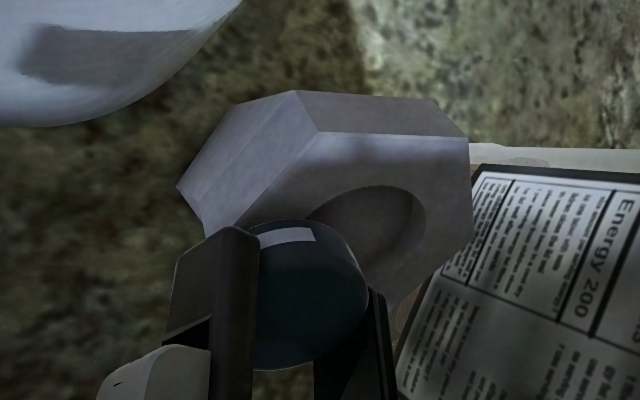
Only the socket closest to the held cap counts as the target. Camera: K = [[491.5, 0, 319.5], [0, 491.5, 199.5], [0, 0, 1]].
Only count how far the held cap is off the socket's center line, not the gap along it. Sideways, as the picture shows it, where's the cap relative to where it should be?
Too far left

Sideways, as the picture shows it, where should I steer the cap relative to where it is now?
Further right

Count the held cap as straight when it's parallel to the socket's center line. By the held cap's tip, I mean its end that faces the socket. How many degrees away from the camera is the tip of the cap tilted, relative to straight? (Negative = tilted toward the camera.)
4°

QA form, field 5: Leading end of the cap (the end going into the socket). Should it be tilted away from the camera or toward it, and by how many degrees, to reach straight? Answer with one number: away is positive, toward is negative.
-4°

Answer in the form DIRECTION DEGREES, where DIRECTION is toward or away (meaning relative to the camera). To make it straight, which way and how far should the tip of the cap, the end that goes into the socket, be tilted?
toward 4
